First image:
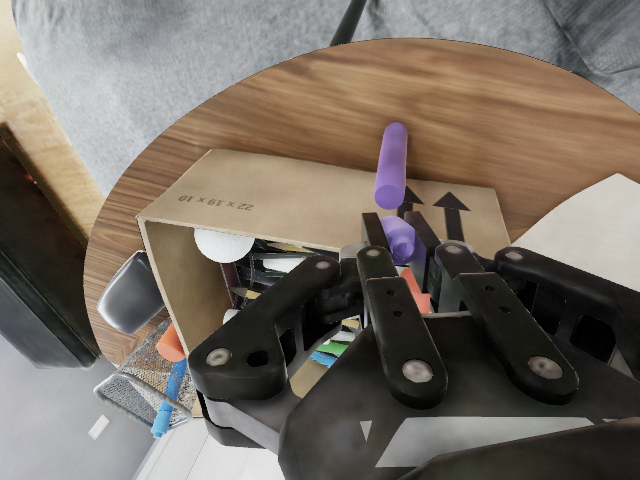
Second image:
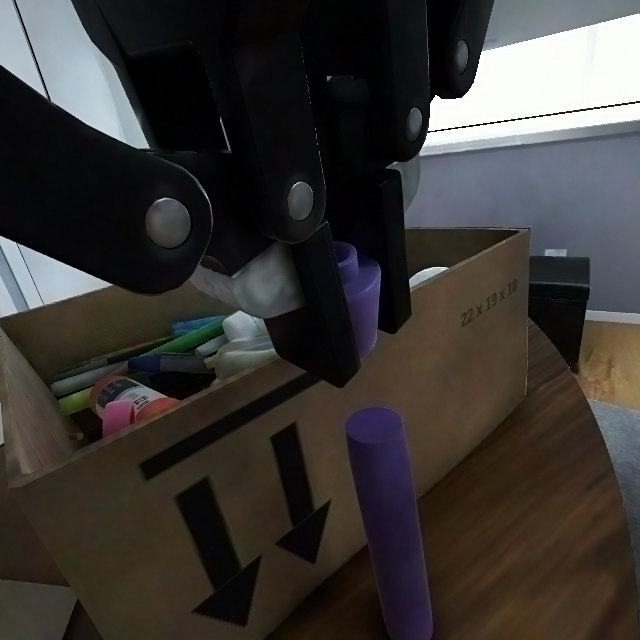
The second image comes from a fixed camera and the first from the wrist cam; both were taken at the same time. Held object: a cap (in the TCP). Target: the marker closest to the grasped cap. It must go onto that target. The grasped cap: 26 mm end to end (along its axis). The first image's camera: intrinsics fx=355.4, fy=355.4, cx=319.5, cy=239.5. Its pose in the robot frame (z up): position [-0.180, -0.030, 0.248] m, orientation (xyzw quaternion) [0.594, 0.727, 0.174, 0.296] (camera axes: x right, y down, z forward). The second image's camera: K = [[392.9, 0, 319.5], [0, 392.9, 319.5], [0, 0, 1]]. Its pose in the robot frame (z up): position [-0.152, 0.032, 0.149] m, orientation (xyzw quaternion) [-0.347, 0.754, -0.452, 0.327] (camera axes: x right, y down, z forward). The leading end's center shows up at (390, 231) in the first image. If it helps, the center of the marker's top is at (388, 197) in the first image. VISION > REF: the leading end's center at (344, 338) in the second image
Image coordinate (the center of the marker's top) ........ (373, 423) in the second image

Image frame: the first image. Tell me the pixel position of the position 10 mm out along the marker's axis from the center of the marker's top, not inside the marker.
(387, 207)

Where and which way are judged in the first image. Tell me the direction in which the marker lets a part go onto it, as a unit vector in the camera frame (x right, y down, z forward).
[0.22, -0.60, 0.76]

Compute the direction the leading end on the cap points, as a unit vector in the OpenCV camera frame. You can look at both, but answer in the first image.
[-0.01, -0.33, 0.94]

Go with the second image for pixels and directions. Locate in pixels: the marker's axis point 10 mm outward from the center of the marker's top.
(368, 392)

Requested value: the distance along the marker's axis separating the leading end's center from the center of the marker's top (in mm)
26.3

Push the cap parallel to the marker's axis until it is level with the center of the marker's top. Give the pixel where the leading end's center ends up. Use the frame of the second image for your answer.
(359, 425)

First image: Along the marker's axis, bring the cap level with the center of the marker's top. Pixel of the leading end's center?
(393, 202)

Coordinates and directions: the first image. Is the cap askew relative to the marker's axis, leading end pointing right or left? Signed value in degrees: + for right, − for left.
-12.7

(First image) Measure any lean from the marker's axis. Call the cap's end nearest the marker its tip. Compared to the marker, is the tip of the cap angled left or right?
Left.

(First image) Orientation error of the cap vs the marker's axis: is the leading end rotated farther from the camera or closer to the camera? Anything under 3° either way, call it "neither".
Farther

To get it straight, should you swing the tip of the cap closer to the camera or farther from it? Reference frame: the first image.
closer

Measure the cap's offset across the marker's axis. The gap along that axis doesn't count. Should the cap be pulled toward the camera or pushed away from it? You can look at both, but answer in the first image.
pulled

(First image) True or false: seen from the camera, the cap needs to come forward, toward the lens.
True
